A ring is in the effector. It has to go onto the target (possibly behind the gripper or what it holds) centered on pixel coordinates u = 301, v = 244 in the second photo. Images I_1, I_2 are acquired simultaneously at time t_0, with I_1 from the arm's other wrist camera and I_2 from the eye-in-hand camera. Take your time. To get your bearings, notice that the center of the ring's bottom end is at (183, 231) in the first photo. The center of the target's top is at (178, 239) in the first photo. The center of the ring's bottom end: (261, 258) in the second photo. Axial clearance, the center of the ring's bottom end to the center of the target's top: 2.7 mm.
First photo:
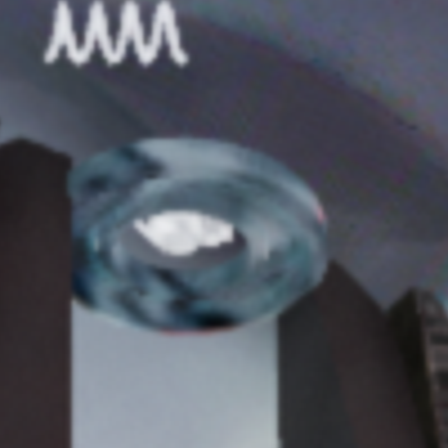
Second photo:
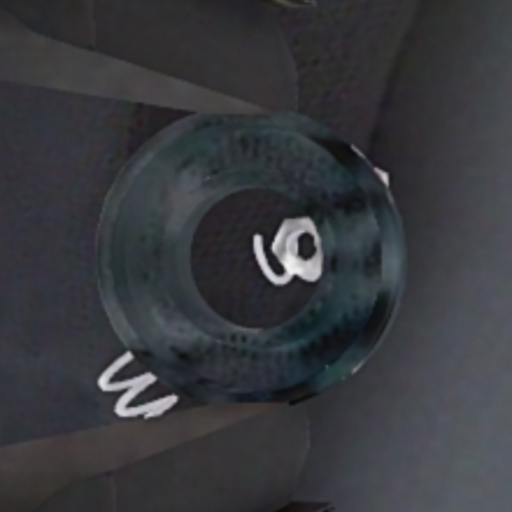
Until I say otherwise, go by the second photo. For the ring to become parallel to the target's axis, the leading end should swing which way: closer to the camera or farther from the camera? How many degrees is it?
0.4° closer
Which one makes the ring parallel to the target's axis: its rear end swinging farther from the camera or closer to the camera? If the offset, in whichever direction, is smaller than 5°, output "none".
none
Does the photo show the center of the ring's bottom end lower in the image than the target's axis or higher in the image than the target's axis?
lower
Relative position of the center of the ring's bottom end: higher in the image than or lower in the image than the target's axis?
lower
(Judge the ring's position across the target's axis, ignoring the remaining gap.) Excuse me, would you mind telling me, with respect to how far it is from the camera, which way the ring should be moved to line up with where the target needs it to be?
Nearer the camera
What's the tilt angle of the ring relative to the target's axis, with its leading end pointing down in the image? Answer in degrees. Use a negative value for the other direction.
0.3
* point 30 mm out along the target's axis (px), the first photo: (174, 397)
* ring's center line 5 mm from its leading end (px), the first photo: (182, 255)
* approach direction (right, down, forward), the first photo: [0.04, -0.72, 0.70]
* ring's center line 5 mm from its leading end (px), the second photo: (249, 258)
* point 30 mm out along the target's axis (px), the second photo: (223, 240)
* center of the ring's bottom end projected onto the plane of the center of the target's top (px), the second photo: (267, 258)
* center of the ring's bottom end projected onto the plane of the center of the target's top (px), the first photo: (183, 218)
